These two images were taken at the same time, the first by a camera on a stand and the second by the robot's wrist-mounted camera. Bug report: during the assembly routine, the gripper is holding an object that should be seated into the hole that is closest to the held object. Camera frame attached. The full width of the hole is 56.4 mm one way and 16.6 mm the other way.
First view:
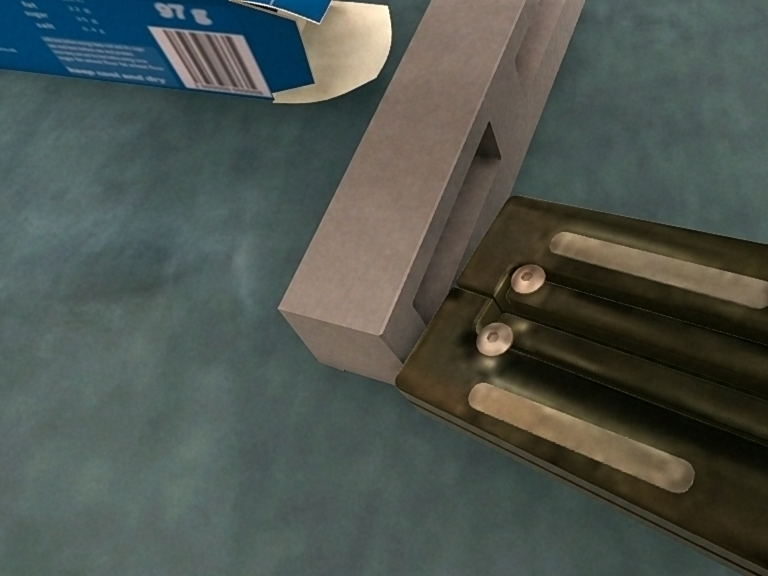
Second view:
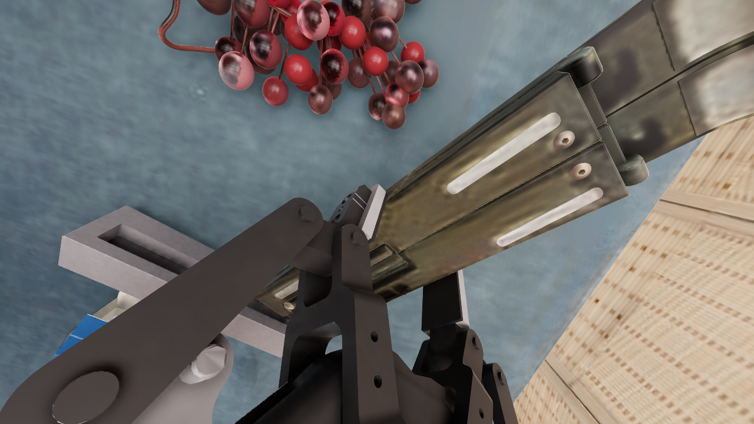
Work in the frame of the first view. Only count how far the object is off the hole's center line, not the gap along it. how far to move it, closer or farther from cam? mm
farther, 11.5 mm

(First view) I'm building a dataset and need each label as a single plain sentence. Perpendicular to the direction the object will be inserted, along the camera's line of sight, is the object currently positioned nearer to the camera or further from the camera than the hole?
It is positioned nearer to the camera.

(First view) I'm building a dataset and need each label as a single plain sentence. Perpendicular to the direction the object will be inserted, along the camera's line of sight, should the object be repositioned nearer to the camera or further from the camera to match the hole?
It should be repositioned further from the camera.

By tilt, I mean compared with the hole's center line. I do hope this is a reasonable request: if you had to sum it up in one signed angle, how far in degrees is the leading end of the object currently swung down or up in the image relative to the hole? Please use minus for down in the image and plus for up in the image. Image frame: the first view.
+4.5°

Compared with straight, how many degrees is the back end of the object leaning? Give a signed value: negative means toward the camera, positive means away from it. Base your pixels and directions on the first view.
-12.6°

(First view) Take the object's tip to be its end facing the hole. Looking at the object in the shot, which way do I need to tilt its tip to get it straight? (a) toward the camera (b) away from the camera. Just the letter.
a

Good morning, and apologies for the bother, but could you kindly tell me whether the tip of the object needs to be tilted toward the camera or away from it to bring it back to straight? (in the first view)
Toward

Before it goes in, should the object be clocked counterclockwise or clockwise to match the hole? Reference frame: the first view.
counterclockwise

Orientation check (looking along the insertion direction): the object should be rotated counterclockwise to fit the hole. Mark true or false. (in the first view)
True

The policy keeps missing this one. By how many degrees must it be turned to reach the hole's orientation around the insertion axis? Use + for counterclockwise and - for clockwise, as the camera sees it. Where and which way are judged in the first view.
2.2°

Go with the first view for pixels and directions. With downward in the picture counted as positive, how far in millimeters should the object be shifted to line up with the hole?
-18.5 mm
